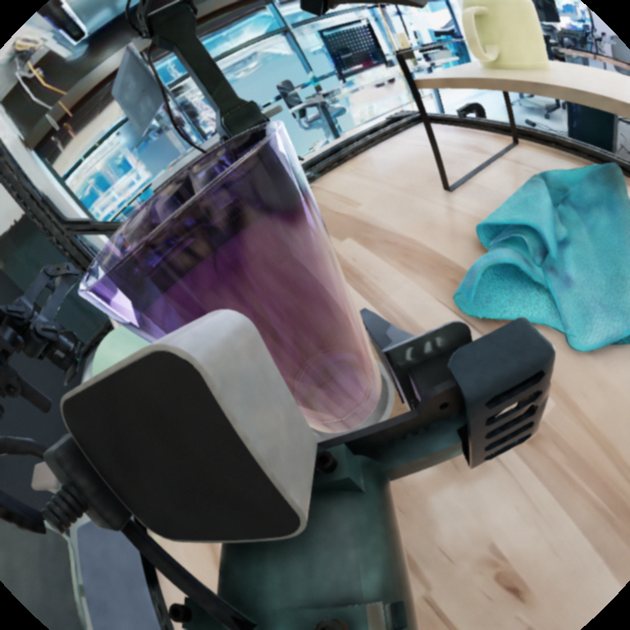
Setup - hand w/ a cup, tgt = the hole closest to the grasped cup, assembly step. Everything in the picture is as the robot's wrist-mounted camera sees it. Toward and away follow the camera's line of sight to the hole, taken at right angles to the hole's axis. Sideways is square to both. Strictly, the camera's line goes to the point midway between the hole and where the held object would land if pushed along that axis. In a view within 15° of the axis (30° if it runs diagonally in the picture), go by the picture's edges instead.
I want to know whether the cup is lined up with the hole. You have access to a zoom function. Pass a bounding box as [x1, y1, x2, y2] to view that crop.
[100, 110, 480, 490]
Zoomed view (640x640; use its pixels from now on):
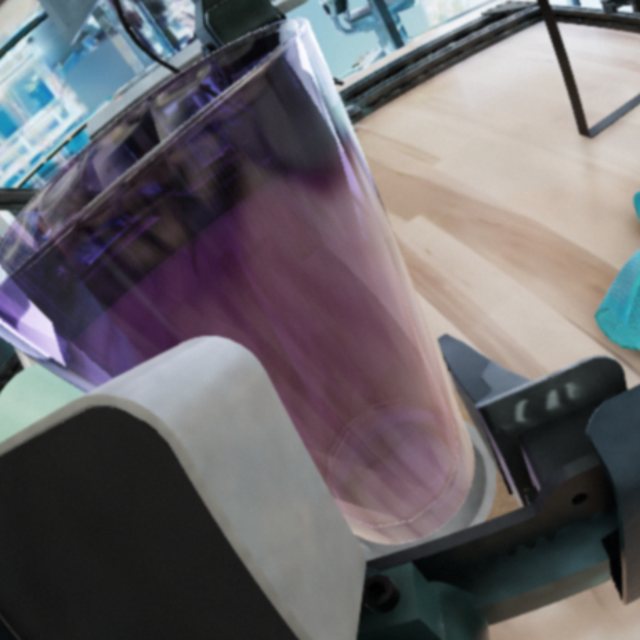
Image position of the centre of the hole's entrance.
x=410, y=485
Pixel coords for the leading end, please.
x=401, y=472
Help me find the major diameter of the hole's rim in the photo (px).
153 px
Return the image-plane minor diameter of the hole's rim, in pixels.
131 px
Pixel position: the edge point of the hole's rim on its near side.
x=459, y=537
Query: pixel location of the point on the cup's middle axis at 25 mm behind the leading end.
x=376, y=446
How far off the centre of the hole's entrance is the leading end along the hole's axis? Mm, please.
7 mm
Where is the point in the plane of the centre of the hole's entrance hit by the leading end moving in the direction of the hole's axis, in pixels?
x=407, y=479
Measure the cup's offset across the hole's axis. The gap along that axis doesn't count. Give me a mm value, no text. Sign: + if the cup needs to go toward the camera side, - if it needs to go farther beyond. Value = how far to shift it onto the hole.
3
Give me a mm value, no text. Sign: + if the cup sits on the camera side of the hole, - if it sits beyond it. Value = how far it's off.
-3
